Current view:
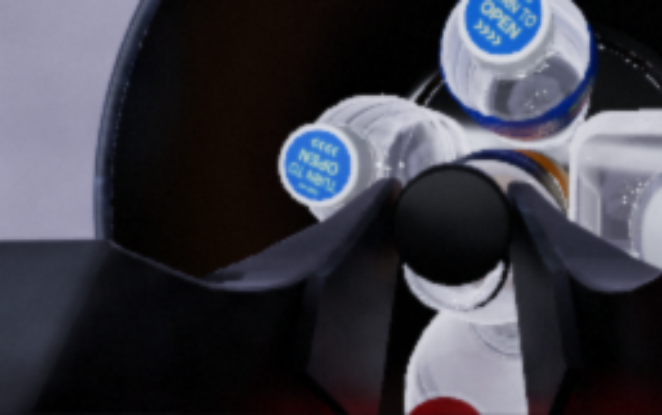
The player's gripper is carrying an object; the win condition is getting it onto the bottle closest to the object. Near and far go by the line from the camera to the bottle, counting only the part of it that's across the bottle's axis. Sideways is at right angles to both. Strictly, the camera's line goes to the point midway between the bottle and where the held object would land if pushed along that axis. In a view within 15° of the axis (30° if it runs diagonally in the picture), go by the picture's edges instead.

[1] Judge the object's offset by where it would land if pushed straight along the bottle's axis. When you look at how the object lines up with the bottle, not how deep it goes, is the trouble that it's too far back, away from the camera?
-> No
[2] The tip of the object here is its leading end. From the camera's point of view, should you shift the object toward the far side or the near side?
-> The far side
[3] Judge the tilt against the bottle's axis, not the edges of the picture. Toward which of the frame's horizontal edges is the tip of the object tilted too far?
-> Toward the top edge
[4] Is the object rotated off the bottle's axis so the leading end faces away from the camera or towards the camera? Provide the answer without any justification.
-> away
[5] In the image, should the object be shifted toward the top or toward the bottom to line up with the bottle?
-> Toward the bottom
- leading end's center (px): [453, 220]
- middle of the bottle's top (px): [447, 266]
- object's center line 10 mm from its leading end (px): [451, 225]
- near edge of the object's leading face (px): [502, 189]
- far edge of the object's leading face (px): [404, 250]
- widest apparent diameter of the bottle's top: 92 px
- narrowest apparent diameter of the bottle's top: 86 px
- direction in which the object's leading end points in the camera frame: [0.02, -0.10, 0.99]
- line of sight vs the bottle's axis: 17°
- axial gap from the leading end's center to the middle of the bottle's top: 5 mm
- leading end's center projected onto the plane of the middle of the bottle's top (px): [457, 218]
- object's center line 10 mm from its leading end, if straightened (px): [443, 224]
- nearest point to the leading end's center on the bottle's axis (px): [442, 270]
